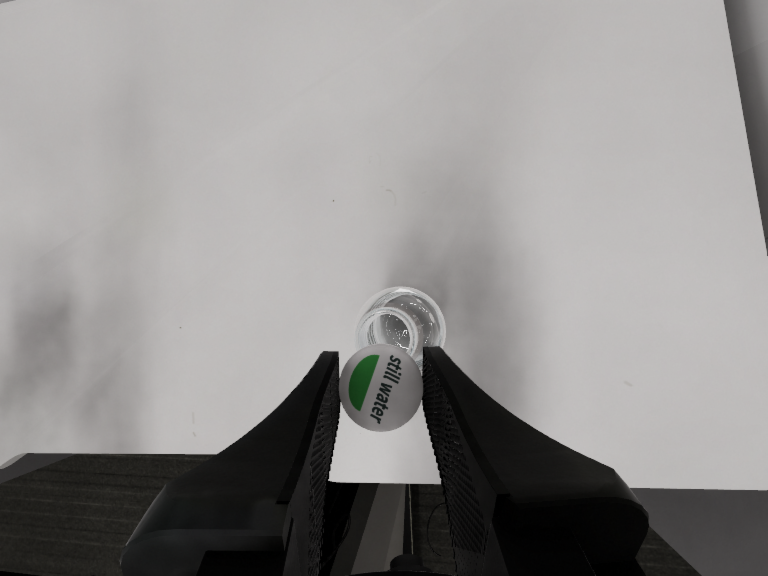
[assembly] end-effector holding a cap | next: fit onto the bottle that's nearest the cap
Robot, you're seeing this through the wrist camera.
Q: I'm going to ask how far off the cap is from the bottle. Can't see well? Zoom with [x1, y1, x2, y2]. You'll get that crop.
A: [230, 290, 490, 550]
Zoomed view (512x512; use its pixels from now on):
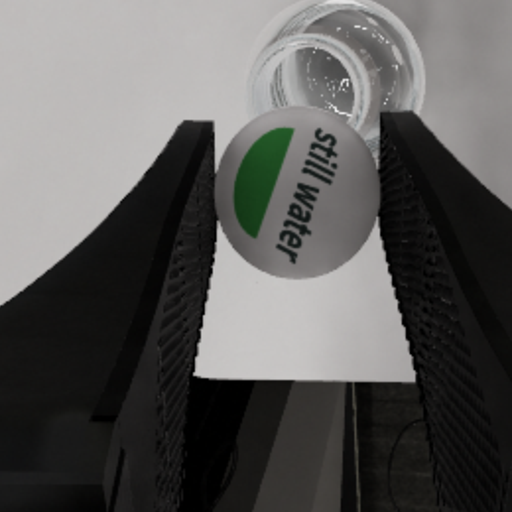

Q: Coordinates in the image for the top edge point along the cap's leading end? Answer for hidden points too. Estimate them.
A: (297, 105)

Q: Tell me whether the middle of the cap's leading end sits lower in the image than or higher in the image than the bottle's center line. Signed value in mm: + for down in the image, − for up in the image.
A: 17.0

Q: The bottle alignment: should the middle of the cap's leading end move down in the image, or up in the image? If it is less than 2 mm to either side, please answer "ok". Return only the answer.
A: Up

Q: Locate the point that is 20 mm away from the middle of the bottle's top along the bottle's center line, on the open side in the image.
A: (287, 104)

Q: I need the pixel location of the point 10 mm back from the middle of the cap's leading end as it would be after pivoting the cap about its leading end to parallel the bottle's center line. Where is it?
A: (289, 195)

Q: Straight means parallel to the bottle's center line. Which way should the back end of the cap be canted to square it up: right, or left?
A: It should be canted left.

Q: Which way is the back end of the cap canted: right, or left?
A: It's canted right.

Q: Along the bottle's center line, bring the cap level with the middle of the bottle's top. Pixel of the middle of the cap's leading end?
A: (302, 177)

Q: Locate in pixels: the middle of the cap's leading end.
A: (297, 184)

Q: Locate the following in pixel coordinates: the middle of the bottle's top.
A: (303, 96)

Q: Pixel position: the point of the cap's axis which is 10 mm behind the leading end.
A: (297, 190)

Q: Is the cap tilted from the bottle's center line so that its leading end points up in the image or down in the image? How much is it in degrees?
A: 5 deg down

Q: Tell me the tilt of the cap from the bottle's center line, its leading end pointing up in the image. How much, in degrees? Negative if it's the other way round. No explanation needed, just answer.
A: -5
